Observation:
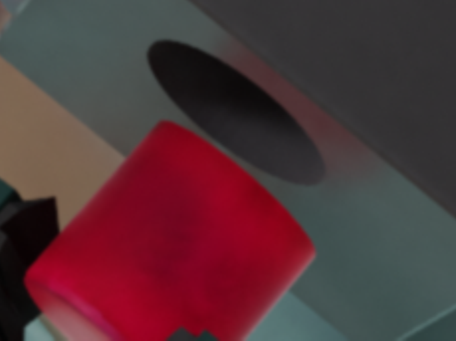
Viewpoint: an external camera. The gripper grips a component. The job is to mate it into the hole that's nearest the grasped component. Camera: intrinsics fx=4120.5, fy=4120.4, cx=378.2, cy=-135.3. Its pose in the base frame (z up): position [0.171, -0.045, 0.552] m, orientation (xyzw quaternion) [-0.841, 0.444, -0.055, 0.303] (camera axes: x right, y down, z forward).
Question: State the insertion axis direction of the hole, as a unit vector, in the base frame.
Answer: [1.00, 0.03, 0.00]
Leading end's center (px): x=236, y=189

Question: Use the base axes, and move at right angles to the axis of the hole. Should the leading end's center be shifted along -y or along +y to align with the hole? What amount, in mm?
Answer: 5 mm +y
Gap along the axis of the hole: 8 mm
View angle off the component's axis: 79 degrees
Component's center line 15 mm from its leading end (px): x=165, y=270

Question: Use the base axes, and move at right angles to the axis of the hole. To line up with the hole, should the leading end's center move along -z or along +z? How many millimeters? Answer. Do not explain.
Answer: 4 mm +z

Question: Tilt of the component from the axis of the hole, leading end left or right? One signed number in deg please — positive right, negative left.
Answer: 3

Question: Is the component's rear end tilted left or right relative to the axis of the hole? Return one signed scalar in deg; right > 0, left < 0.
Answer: -3
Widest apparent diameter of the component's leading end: 207 px
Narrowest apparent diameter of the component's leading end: 40 px

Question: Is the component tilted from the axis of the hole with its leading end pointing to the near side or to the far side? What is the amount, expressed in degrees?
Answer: 6 degrees to the near side
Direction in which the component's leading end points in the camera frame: [0.64, -0.72, 0.27]

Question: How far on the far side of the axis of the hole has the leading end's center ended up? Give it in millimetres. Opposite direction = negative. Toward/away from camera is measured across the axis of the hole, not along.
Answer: 1
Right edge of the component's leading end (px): x=315, y=258
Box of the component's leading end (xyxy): [158, 119, 316, 258]
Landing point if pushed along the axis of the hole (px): x=271, y=144
